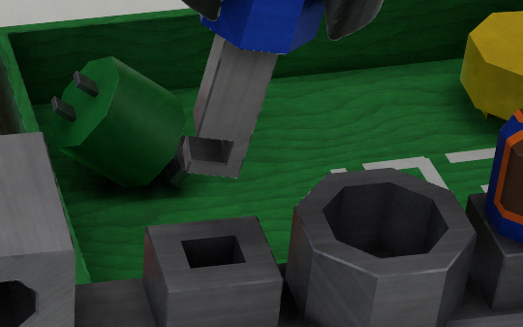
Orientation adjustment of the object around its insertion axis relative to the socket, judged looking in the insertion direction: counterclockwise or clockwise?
counterclockwise
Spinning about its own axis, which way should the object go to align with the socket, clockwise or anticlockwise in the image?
It should go anticlockwise.
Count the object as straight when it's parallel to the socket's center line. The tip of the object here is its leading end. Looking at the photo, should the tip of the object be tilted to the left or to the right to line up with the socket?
To the right.
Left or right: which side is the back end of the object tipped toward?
Right
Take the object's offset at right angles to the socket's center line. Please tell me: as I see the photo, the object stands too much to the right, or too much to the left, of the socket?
Too much to the left
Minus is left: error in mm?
-1.6 mm
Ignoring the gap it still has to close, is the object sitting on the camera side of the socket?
No
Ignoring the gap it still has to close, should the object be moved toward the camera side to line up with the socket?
Yes
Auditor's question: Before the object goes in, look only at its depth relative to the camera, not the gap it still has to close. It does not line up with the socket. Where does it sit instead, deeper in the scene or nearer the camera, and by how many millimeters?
Deeper in the scene, 3.0 mm
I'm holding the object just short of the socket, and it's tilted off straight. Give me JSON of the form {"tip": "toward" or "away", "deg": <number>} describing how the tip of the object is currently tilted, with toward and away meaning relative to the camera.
{"tip": "away", "deg": 3}
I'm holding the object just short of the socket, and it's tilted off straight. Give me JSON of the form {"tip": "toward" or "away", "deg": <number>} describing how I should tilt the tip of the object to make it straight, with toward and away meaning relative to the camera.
{"tip": "toward", "deg": 3}
